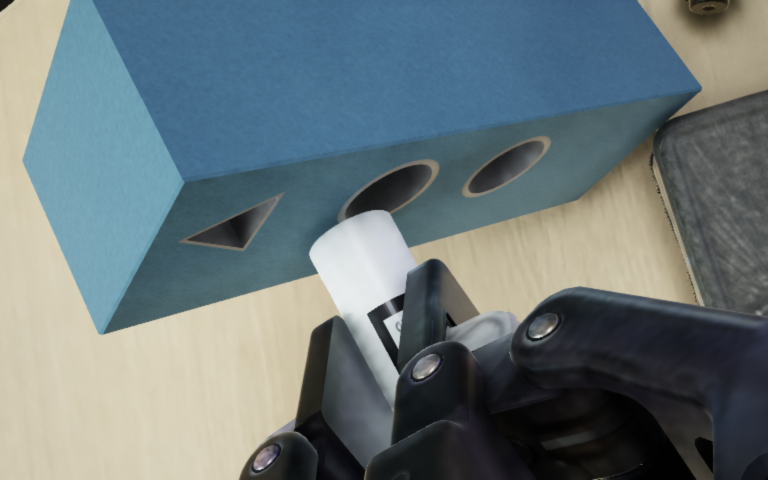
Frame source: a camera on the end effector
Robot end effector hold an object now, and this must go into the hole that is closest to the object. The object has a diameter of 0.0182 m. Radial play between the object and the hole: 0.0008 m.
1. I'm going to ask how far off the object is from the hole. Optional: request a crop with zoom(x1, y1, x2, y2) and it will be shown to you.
zoom(230, 60, 520, 350)
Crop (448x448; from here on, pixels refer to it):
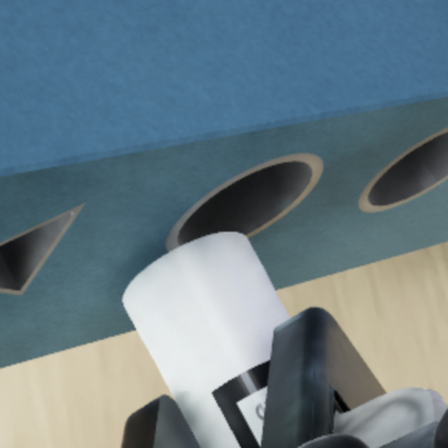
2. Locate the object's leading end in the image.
(184, 268)
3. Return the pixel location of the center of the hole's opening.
(245, 207)
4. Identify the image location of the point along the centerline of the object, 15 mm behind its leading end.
(237, 368)
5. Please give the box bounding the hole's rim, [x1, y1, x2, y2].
[177, 161, 312, 250]
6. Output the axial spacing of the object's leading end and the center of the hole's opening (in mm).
2.3 mm
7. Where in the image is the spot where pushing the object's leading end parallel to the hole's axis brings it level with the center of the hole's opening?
(176, 254)
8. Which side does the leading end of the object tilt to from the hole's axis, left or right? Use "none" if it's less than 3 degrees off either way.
none
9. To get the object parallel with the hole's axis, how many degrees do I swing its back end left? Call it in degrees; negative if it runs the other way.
-1
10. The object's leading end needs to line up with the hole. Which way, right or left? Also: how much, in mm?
Right, 10.8 mm
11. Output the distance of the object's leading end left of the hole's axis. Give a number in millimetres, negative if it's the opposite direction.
10.8
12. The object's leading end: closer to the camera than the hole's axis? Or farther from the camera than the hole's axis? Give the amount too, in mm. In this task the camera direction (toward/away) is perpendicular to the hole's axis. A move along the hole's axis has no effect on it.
Farther, 2.5 mm
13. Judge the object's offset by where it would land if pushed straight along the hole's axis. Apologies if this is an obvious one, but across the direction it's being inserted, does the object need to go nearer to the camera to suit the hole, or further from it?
nearer
